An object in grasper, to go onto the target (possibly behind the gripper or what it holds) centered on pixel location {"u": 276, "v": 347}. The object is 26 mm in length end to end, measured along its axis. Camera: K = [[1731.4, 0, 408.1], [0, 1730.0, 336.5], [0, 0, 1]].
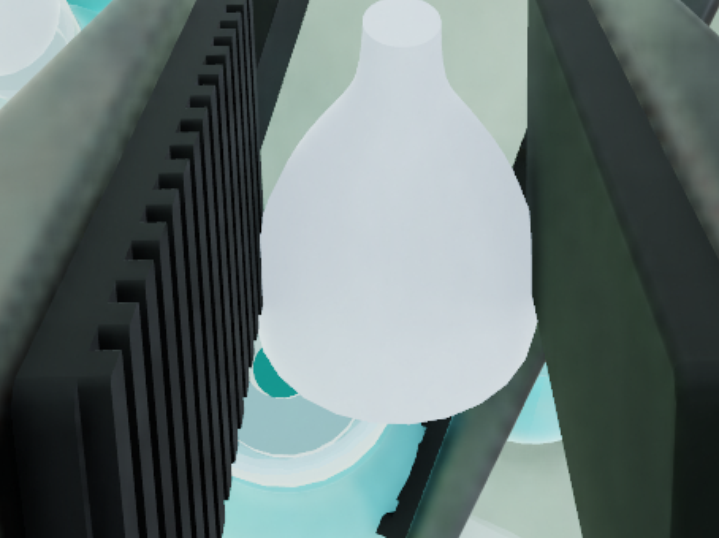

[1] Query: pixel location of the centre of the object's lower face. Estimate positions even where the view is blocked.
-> (395, 314)

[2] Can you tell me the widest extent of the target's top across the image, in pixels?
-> 257

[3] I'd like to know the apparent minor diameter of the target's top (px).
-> 252

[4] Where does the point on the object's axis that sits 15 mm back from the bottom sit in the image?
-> (399, 158)

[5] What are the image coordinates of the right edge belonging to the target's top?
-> (404, 347)

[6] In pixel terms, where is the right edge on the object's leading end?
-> (536, 315)

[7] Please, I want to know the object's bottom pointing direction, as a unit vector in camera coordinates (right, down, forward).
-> [-0.02, 0.65, 0.76]

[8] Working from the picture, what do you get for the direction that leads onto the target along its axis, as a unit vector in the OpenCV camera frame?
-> [-0.03, 0.12, 0.99]

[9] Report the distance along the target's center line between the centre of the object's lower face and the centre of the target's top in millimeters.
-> Hard to tell when looking along the axis: roughly 1 to 15 mm. A side view would help.

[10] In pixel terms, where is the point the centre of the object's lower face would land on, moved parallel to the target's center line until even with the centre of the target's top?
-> (393, 331)

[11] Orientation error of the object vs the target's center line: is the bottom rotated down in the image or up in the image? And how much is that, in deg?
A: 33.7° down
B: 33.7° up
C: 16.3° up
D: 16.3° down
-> A

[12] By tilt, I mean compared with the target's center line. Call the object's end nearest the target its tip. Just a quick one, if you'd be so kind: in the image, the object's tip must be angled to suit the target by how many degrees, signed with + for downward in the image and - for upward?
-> -33.7°

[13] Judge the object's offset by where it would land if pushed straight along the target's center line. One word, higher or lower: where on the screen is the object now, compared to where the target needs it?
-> higher

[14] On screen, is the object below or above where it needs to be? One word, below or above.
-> above

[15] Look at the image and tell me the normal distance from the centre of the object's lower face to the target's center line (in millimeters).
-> 9
